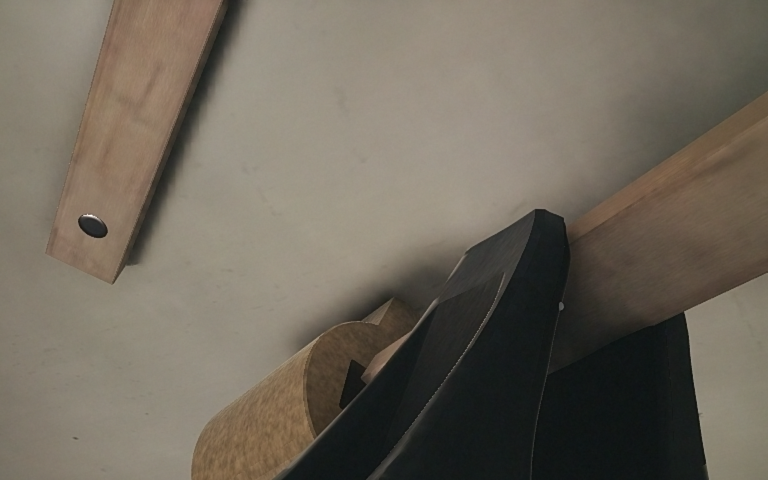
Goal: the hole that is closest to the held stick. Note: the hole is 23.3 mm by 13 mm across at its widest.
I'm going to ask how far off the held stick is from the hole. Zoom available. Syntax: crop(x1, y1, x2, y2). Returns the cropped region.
crop(260, 260, 480, 480)
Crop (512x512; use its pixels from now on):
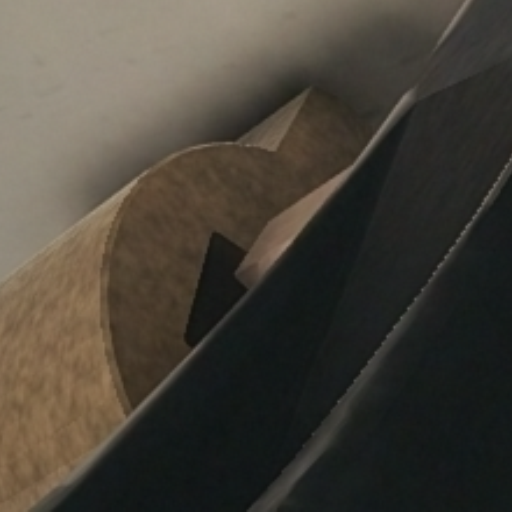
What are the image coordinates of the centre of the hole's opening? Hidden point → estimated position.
(296, 349)
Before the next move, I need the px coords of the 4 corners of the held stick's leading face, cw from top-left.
(269, 219), (409, 344), (376, 405), (231, 276)
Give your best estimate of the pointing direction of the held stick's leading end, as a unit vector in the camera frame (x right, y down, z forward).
[-0.50, 0.45, 0.74]
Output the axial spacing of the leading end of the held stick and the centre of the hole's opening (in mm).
5
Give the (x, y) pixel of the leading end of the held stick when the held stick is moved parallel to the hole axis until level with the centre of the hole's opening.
(290, 330)
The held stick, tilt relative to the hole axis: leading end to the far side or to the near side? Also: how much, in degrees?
12° to the far side
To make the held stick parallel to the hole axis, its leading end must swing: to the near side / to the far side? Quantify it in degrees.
12° to the near side
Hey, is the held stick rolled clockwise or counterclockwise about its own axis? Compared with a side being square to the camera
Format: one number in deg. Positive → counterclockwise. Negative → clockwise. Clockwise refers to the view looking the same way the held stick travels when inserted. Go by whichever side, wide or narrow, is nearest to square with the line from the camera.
+24
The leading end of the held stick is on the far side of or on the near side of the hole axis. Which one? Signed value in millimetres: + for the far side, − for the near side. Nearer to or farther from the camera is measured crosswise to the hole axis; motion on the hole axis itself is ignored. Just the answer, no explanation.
+1
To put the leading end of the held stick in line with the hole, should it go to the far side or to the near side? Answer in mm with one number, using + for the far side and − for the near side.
-1
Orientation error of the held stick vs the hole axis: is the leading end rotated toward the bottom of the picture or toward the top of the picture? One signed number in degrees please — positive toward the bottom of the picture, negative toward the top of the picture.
-1
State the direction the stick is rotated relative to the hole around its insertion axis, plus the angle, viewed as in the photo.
clockwise, 13°
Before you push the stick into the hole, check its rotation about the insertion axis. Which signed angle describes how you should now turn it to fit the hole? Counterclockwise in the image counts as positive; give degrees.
+13°
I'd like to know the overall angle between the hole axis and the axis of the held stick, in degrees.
12
